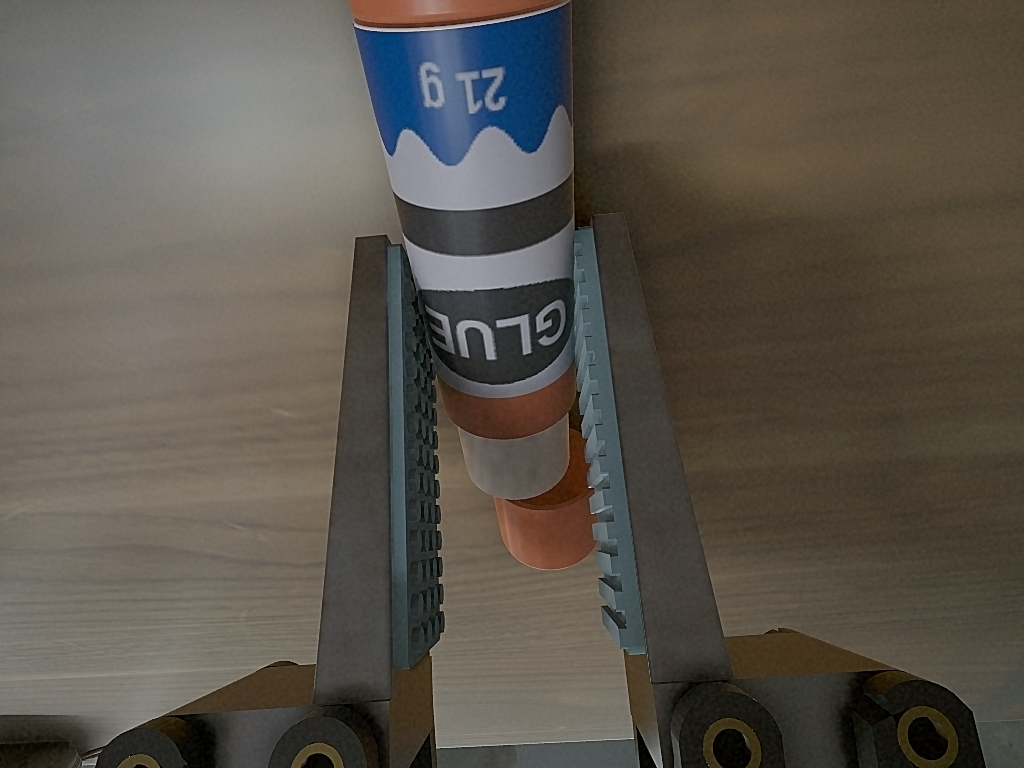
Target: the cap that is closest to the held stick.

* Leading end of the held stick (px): [517, 457]
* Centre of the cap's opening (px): [544, 463]
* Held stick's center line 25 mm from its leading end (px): [506, 371]
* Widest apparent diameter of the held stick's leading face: 103 px
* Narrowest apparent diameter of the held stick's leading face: 79 px
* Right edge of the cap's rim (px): [595, 458]
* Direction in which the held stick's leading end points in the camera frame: [0.09, 0.74, 0.66]
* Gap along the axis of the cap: 5.8 mm
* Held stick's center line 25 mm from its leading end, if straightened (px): [505, 369]
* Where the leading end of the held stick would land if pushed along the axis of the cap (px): [519, 474]
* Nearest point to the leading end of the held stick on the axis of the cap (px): [542, 446]

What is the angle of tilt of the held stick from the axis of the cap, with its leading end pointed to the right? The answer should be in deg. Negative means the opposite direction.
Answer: -1

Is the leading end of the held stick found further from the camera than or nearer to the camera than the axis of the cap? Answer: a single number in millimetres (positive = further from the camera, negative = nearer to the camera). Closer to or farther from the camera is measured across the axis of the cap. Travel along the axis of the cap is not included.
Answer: -2.3

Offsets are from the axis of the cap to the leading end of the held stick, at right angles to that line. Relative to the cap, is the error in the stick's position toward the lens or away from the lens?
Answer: Toward the lens

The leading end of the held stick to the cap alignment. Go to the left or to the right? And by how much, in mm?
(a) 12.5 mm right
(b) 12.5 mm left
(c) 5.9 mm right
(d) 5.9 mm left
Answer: c

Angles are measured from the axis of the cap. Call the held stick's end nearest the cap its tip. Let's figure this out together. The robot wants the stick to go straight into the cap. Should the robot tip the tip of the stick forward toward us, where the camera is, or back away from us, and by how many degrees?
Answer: Forward toward us, 2 degrees.
